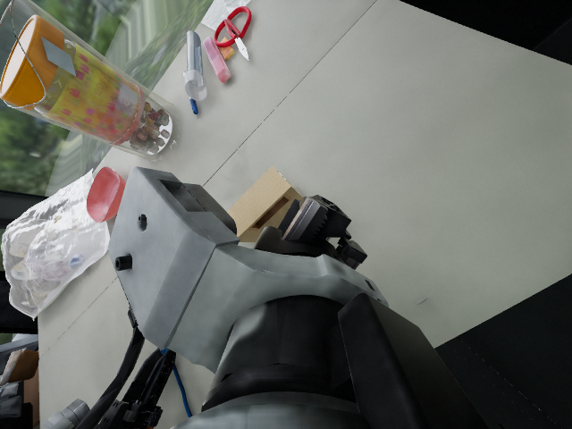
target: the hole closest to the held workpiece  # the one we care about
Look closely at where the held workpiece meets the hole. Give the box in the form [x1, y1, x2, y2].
[210, 130, 370, 290]
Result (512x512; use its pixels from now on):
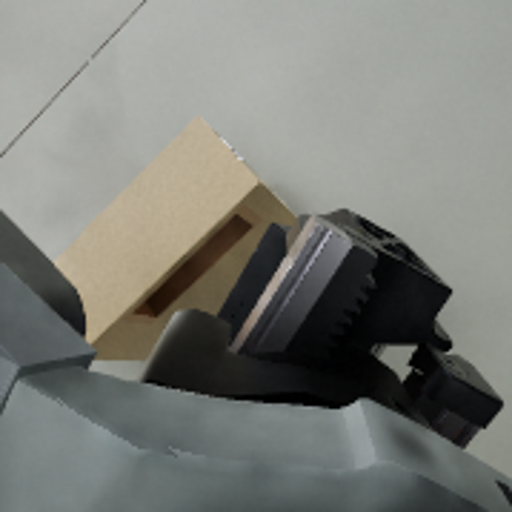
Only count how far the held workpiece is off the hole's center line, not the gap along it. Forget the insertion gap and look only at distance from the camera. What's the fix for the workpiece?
Move it away from the camera.
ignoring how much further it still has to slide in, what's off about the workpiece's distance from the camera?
it's too close
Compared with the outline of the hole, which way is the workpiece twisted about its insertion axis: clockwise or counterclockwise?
It's twisted counterclockwise.
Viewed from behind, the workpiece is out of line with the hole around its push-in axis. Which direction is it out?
Counterclockwise
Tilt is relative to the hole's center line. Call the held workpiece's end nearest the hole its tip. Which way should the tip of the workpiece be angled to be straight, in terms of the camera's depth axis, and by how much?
Toward the camera, 5°
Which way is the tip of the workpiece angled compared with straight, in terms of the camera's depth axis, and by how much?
Away from the camera, 5°
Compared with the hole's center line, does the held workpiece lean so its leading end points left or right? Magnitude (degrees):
Left, 11 deg
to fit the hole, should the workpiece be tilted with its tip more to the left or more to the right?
right
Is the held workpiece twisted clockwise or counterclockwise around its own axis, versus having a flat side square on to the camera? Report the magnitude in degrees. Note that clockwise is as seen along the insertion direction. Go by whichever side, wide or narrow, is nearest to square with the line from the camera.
Counterclockwise, 21 deg
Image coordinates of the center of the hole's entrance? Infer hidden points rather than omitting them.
(194, 268)
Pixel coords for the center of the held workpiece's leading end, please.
(240, 299)
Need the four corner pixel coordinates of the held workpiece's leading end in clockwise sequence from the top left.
(270, 221), (297, 227), (215, 363), (183, 371)
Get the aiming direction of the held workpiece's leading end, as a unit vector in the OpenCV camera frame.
[-0.71, -0.56, 0.42]
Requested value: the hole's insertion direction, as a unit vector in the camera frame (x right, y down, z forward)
[-0.59, -0.72, 0.36]
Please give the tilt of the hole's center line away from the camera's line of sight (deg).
65 deg
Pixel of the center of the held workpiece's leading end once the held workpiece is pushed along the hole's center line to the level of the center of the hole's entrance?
(183, 227)
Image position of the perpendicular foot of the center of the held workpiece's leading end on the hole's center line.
(243, 332)
